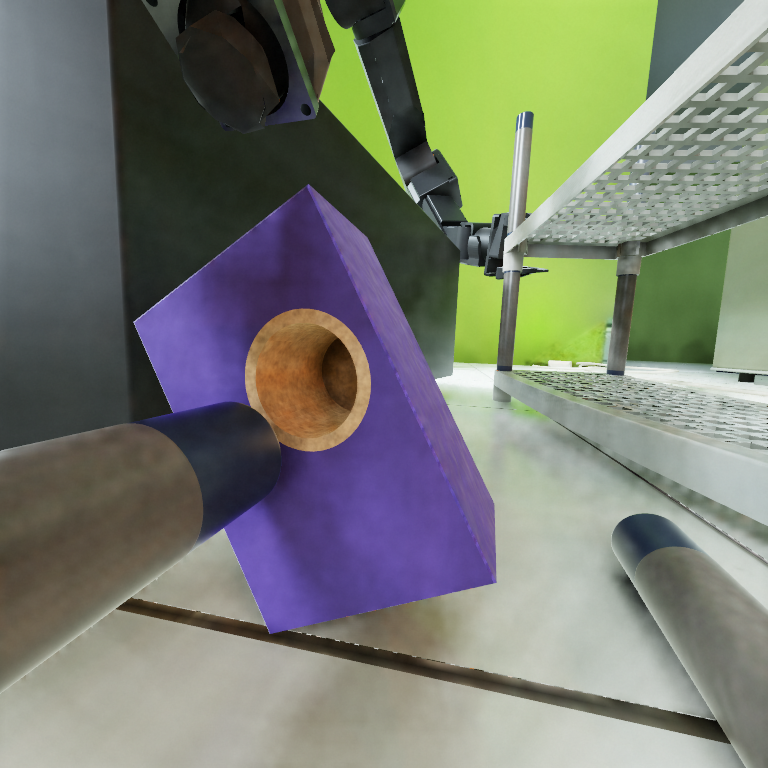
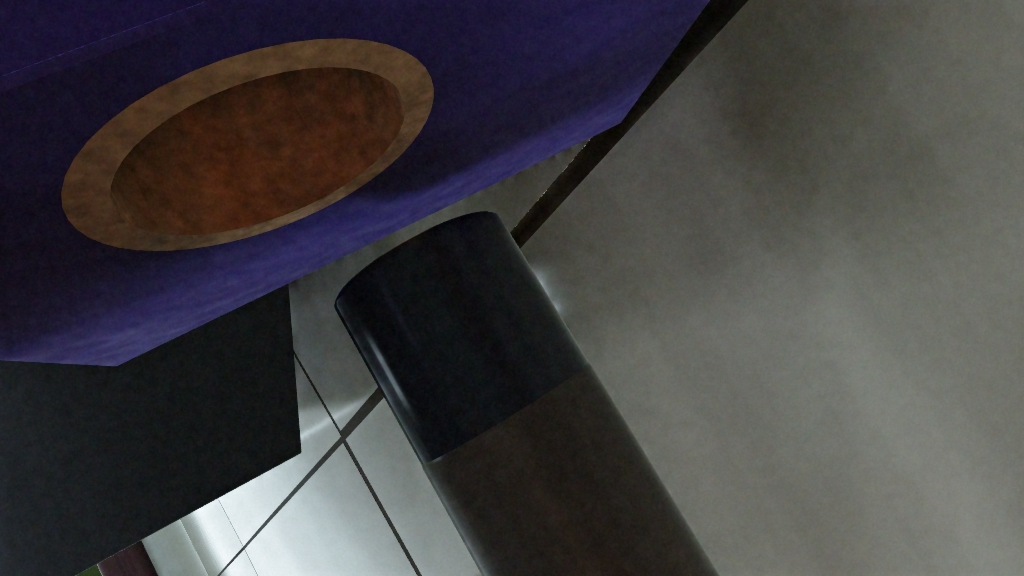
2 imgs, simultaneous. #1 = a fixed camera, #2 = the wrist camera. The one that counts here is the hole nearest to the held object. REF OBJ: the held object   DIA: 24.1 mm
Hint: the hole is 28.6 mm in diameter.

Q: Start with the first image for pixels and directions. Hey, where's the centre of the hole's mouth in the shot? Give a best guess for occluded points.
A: (303, 381)
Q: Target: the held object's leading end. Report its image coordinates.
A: (235, 453)
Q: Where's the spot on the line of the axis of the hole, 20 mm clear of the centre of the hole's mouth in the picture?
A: (246, 391)
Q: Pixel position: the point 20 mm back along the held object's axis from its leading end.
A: (153, 490)
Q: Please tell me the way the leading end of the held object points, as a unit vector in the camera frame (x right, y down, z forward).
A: [0.25, -0.11, 0.96]
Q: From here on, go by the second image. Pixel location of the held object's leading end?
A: (419, 262)
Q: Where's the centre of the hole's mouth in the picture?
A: (275, 162)
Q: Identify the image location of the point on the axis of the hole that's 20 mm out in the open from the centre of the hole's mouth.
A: (367, 338)
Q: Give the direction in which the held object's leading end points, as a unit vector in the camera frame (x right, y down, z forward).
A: [-0.51, -0.85, 0.12]
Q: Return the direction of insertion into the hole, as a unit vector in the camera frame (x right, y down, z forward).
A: [-0.48, -0.87, 0.08]
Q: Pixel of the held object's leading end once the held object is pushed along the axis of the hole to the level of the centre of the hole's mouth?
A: (375, 180)
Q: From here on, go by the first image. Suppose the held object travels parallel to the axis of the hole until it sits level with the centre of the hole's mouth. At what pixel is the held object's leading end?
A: (270, 439)
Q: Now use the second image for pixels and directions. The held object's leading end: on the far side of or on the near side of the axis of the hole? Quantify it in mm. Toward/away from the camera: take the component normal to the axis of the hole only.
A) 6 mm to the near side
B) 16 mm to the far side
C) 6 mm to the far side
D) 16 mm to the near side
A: B
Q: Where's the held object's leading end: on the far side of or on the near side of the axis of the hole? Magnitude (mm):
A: 16 mm to the far side
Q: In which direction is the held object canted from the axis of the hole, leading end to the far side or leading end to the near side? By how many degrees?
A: 3° to the far side
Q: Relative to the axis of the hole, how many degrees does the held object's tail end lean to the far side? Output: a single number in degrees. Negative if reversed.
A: -3
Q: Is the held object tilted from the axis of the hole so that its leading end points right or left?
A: left
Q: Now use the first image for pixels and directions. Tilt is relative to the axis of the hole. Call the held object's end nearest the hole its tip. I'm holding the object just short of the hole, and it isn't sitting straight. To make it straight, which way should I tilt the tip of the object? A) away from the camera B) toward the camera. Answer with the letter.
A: B
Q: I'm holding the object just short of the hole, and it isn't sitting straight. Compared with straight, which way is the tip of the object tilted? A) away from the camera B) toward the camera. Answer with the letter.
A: A
